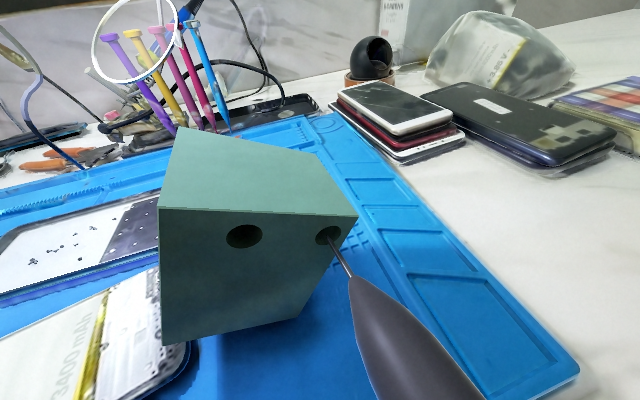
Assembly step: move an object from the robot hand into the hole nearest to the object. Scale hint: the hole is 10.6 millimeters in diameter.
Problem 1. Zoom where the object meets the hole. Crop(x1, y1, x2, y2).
crop(250, 190, 380, 320)
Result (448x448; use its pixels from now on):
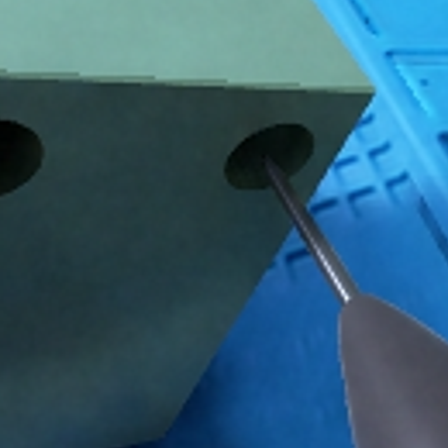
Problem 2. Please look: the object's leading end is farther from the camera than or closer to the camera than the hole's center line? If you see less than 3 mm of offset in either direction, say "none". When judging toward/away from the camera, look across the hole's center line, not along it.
none
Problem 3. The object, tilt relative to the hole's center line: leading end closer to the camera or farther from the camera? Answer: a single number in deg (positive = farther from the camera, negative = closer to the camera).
18.6
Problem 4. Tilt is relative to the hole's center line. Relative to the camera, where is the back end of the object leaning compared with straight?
Toward the camera
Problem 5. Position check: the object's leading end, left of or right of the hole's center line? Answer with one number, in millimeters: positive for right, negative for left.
-0.6
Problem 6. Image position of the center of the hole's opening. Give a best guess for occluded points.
[270, 158]
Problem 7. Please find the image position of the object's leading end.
[263, 157]
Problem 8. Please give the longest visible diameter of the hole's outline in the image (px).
98 px
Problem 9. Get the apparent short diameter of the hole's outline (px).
57 px
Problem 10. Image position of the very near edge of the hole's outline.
[256, 131]
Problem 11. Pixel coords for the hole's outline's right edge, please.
[313, 135]
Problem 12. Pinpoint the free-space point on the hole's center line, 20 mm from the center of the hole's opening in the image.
[354, 323]
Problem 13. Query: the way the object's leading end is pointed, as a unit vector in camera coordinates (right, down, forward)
[-0.29, -0.36, 0.89]
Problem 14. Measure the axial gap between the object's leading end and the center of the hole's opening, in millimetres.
0.7 mm
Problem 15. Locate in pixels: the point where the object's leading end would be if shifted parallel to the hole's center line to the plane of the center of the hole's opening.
[261, 152]
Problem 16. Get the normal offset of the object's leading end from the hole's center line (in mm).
1.7 mm
